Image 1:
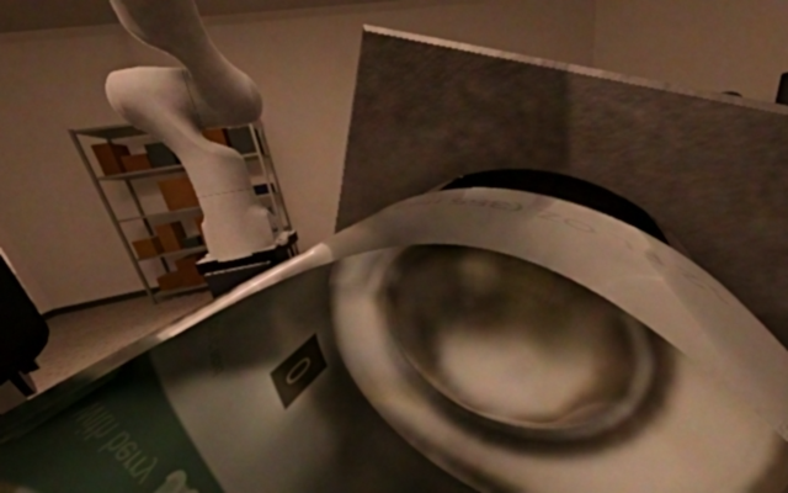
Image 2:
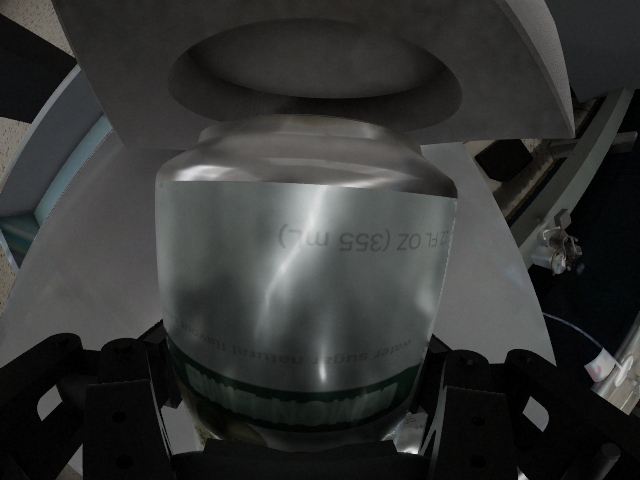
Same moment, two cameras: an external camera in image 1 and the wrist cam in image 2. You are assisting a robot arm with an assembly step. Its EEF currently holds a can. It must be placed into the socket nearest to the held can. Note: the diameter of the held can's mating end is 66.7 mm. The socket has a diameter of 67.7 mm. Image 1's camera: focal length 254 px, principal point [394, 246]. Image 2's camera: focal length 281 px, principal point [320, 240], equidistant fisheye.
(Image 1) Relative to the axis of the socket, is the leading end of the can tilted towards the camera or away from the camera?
towards

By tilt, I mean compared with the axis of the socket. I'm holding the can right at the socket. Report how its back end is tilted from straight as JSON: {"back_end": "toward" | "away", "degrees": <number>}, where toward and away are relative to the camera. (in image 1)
{"back_end": "away", "degrees": 3}

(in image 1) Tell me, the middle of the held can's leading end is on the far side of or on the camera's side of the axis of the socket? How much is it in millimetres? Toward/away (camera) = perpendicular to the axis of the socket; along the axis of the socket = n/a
camera's side, 1 mm

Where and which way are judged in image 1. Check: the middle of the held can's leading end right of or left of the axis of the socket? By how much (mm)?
0 mm

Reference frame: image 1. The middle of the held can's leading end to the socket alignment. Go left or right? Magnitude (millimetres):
0 mm
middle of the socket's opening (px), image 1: [495, 317]
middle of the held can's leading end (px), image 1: [485, 338]
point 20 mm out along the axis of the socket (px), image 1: [472, 381]
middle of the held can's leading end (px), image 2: [310, 137]
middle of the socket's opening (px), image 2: [313, 102]
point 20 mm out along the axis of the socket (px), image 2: [307, 184]
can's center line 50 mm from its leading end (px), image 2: [297, 336]
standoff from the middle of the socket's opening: 9 mm
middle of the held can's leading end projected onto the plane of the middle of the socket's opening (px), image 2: [312, 101]
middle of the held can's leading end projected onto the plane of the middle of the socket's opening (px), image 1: [494, 315]
